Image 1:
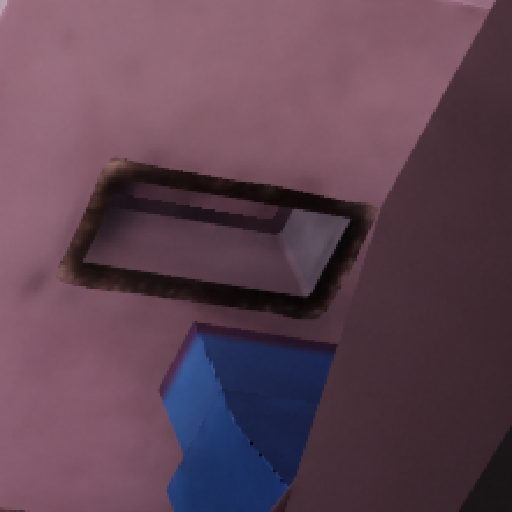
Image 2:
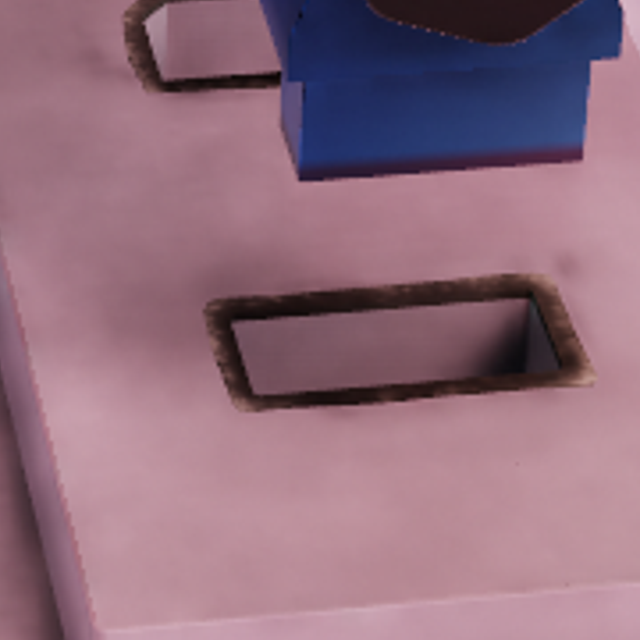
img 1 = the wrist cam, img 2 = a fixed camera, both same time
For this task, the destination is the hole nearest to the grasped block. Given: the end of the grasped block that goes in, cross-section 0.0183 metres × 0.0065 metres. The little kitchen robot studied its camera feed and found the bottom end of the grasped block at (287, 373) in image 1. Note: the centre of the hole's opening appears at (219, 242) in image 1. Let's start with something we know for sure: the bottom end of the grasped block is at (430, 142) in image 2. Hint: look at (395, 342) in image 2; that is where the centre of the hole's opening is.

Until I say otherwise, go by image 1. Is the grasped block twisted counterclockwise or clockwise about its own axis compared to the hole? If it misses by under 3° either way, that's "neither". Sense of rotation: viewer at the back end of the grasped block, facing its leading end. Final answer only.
neither

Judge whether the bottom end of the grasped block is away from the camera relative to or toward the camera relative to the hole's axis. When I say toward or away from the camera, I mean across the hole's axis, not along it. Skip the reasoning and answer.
Toward

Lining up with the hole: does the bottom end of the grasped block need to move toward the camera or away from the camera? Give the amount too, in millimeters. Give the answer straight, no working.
2.0 mm away

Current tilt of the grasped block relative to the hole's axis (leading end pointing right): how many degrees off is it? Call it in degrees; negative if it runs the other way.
0
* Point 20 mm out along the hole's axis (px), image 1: (298, 418)
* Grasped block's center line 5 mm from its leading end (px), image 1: (308, 421)
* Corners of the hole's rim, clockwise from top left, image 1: (121, 177), (357, 218), (311, 304), (79, 267)
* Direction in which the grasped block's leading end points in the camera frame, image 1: [-0.25, -0.56, 0.79]
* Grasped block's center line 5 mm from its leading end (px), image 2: (434, 77)
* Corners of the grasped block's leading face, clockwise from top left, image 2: (278, 123), (558, 102), (583, 161), (298, 182)
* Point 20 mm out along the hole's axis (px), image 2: (412, 92)
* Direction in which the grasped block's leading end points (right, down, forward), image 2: [0.00, 0.86, 0.50]
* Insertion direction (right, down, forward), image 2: [0.00, 0.86, 0.51]
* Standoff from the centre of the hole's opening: 17.4 mm
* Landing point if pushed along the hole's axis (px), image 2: (415, 358)
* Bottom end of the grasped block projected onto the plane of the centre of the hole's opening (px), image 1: (218, 222)
